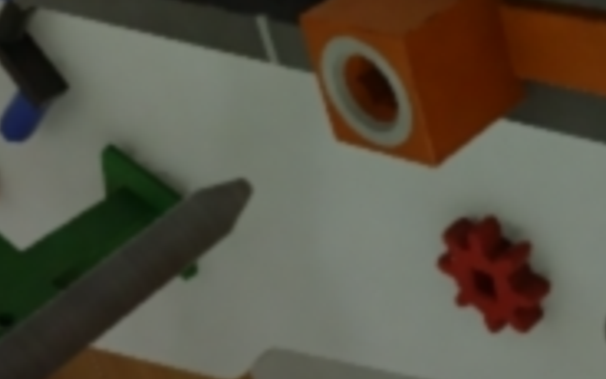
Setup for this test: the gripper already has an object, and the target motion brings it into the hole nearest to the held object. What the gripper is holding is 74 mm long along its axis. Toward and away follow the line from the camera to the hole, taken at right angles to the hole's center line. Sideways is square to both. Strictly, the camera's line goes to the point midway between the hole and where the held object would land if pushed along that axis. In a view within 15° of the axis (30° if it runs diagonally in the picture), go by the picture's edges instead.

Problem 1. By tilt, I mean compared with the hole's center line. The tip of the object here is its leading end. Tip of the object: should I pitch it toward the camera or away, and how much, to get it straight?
Away, 6°
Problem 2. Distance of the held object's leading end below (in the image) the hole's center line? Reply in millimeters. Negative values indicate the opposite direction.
1
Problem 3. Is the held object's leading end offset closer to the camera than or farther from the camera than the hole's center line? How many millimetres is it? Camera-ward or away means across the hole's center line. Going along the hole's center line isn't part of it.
0 mm
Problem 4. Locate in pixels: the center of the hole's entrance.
(365, 92)
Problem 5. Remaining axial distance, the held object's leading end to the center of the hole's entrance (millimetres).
19 mm
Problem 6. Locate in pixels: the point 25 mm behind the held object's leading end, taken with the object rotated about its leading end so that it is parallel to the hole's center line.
(48, 321)
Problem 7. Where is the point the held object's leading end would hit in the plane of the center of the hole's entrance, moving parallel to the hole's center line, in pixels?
(371, 99)
